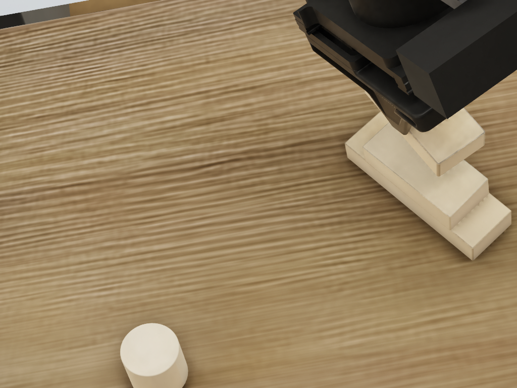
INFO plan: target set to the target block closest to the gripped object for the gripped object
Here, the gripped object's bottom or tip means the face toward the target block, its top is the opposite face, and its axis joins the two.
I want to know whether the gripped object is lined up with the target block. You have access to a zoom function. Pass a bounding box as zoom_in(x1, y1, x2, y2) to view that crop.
zoom_in(287, 10, 517, 240)
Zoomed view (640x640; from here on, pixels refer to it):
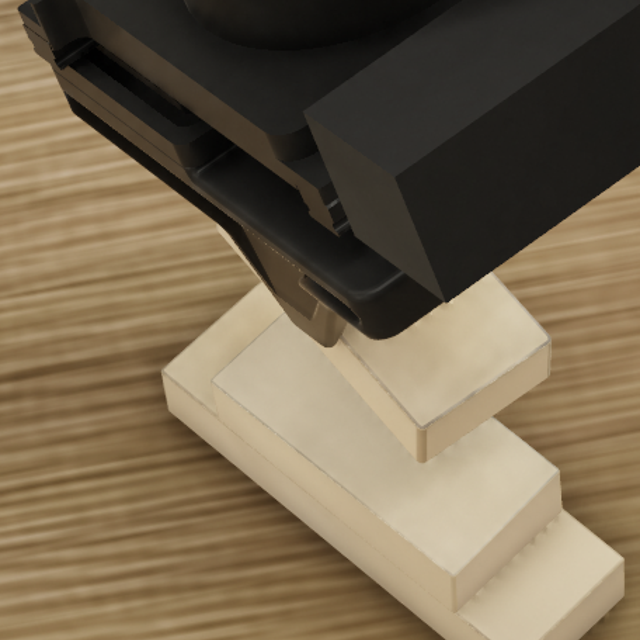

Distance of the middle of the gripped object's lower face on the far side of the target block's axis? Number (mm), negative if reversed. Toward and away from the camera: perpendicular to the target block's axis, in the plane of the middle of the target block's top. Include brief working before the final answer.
Bottom at (382, 300), target block at (384, 425)
Gap along the axis ≈ 25.1 mm
Pushed straight on, it lands at (387, 370)
Its miss has a component of 54.2 px away from the camera
Scale that way ≈ 4.72 px/mm
Offset = 54.2 / 4.72 = 11.5 mm
Answer: 11.5

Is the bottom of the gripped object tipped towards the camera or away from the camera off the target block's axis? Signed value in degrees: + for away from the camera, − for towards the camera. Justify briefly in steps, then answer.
Bottom at (382, 300)
10 mm back along its center line: (382, 275)
If it were straight, that would be at (379, 271)
The difference has a component of 3.3 px towards the camera
At about 4.79 px/mm, that's 3.3 / 4.79 = 0.7 mm
Its top leans asin(0.7 / 10) = 4° that way, so its bottom points away from the camera
Answer: 4

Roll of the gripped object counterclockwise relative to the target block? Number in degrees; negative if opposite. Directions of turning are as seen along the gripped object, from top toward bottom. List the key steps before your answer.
Across its bottom, its midline runs from (316, 345) to (447, 255)
Matched to the target block, that would run from (325, 354) to (438, 246)
So it's rolled about 9° clockwise
Answer: -9

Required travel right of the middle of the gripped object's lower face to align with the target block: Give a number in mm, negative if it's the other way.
-1.4

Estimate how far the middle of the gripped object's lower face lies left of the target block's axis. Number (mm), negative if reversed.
-1.4

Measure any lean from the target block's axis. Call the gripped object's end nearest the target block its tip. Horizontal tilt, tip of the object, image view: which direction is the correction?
Right

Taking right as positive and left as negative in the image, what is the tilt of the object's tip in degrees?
-2°

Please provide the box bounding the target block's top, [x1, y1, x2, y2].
[206, 276, 565, 579]

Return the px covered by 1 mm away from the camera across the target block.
4.7

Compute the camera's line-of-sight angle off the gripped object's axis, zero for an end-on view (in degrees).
27°

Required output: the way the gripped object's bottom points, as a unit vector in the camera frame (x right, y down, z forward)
[0.07, 0.42, 0.90]
